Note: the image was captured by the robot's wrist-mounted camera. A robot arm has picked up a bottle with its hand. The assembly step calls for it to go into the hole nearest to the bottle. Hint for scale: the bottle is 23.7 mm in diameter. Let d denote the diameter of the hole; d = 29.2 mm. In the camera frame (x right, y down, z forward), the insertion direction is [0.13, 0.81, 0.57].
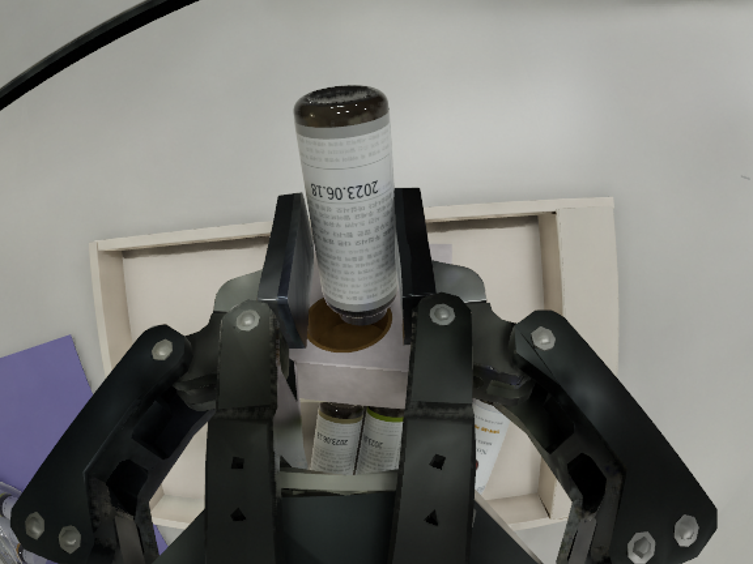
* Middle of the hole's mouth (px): (347, 319)
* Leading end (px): (362, 308)
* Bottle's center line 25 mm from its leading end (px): (355, 244)
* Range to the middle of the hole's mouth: 15.5 cm
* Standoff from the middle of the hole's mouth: 12.1 mm
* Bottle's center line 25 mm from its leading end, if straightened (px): (354, 244)
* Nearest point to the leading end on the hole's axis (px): (343, 293)
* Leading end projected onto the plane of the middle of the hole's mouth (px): (365, 334)

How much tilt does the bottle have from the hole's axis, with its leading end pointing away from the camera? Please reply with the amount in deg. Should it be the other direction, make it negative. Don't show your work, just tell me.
0

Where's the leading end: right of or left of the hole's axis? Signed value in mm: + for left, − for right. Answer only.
-5.7

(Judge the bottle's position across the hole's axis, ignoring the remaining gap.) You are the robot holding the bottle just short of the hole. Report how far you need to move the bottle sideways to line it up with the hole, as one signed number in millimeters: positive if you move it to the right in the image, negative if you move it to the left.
-5.7 mm

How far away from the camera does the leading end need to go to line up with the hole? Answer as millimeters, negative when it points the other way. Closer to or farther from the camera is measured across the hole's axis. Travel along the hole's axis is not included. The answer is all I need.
8.7

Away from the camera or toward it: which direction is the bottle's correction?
Away from the camera.
